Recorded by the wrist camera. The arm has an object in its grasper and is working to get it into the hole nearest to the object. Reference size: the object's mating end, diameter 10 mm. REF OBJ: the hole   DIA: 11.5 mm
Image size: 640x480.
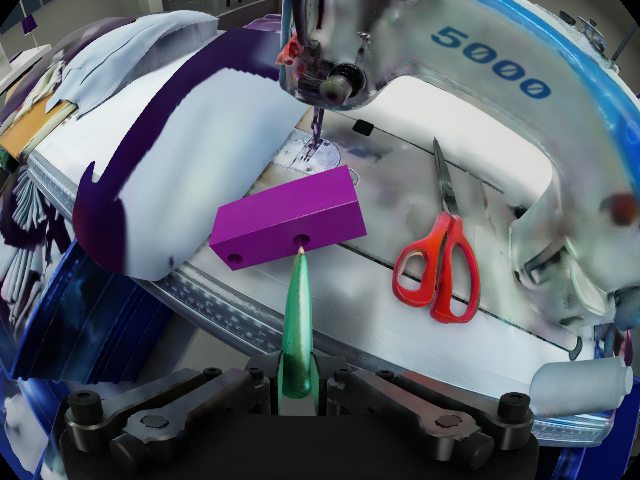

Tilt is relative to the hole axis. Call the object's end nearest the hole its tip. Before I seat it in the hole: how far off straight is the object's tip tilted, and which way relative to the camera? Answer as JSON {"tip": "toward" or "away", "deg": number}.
{"tip": "toward", "deg": 7.1}
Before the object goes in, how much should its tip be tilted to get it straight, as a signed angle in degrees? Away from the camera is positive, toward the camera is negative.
+7.1°
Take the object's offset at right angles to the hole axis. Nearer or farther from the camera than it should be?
farther
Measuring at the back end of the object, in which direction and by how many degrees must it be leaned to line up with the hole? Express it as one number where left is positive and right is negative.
-4.8°
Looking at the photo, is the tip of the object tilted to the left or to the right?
To the right.
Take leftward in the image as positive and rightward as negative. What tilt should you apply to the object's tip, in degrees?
4.8°
